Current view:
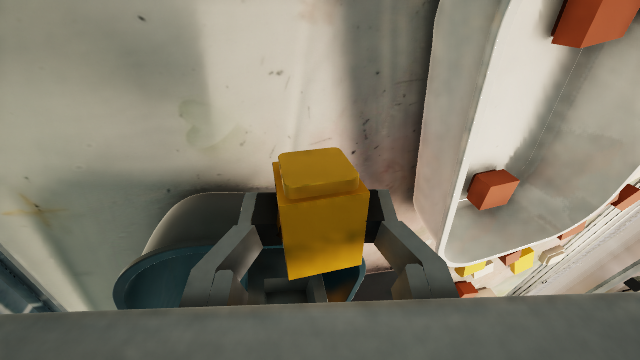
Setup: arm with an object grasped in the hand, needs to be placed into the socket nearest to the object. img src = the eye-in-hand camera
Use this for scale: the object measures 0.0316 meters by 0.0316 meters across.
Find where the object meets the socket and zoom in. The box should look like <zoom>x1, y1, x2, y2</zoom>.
<zoom>190, 90, 460, 360</zoom>
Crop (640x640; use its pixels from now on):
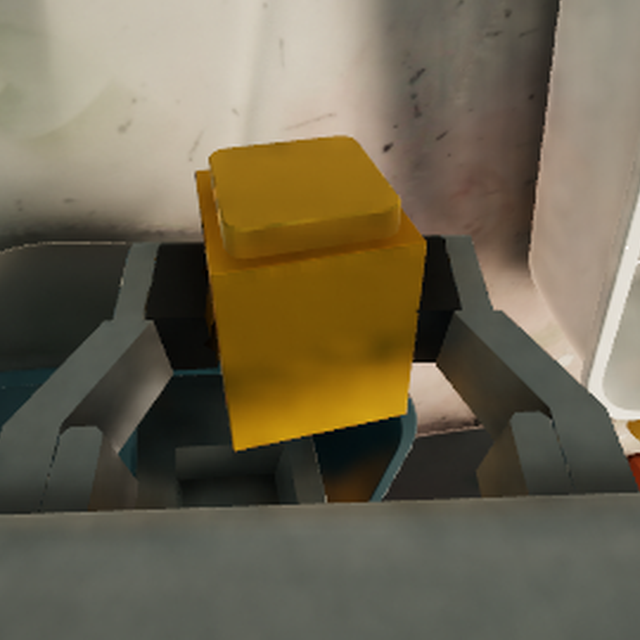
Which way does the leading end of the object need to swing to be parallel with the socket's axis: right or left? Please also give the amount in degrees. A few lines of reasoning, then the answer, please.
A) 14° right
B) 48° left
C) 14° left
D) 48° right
Leading end at (302, 366)
30 mm back along its center line: (299, 243)
If it were straight, that would be at (343, 252)
The difference has a component of 44.1 px left
At about 5.87 px/mm, that's 44.1 / 5.87 = 7.5 mm
Its tail end leans asin(7.5 / 30) = 14° that way, so its leading end points right
Answer: C
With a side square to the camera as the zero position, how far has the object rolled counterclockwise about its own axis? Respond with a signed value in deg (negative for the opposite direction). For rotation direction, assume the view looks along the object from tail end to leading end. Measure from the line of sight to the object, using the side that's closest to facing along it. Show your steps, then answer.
Across its leading end, its midline runs from (223, 381) to (377, 352)
Square to the camera, that would run from (223, 368) to (381, 364)
So it's rolled about 12° counterclockwise
Answer: +12
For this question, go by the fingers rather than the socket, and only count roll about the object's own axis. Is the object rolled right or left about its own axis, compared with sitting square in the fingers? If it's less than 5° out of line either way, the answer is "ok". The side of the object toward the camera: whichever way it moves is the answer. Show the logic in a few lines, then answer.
Across its leading end, its midline runs from (223, 381) to (377, 352)
Square in the fingers, that would run from (223, 368) to (381, 364)
So it's rolled about 12° right
Answer: right
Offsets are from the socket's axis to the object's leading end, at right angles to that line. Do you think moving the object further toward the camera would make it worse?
Yes
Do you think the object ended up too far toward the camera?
Yes
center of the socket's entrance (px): (238, 499)
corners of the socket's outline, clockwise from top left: (175, 447), (286, 441), (308, 557), (178, 573)
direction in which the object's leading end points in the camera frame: [0.01, 0.85, 0.53]
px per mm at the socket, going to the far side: 3.6
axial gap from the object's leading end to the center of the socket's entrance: 64.3 mm
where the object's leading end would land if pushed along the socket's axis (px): (246, 524)
